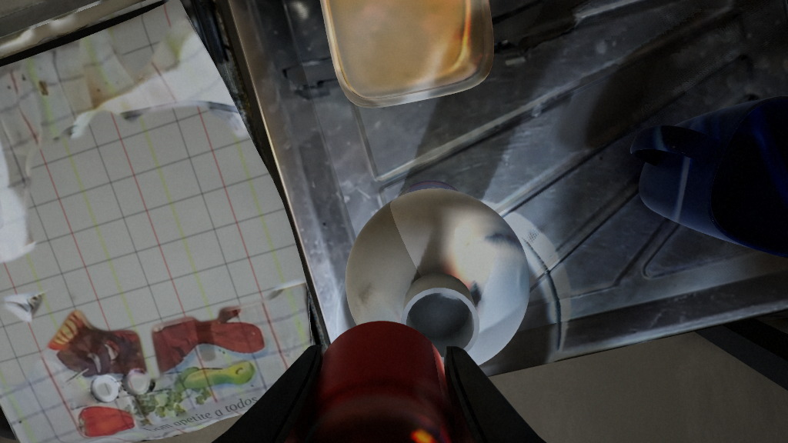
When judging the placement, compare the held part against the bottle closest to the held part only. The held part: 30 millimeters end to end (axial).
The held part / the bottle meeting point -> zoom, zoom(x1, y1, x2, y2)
zoom(250, 163, 530, 443)
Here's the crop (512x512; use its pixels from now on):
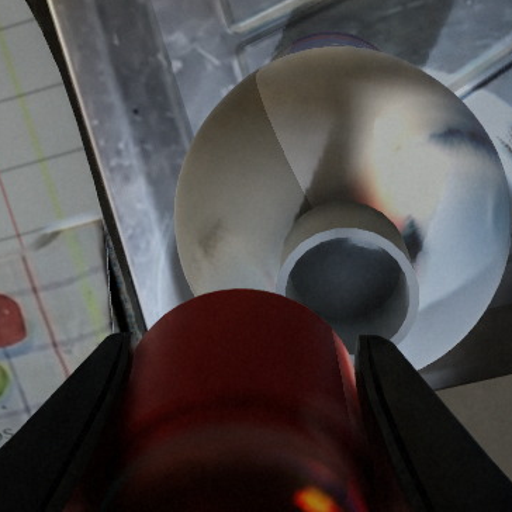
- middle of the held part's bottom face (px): (241, 388)
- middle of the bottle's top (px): (347, 297)
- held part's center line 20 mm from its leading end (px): (237, 506)
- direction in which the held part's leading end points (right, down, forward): [-0.01, -0.22, 0.97]
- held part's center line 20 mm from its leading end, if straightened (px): (220, 490)
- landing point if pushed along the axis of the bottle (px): (259, 302)
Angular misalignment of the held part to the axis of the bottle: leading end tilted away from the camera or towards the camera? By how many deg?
towards, 5°
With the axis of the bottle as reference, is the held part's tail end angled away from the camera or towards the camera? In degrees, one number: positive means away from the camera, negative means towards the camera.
5
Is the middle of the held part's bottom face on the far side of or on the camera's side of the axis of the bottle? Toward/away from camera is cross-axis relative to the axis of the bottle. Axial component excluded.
far side
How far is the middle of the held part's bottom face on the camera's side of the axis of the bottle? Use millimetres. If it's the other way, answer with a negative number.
-2.0
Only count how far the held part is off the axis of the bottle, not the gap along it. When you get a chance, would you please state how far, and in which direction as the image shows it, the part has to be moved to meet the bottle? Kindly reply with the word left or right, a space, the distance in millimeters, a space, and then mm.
right 13.7 mm
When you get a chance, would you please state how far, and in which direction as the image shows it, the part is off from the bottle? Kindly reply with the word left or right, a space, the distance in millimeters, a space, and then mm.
left 13.7 mm
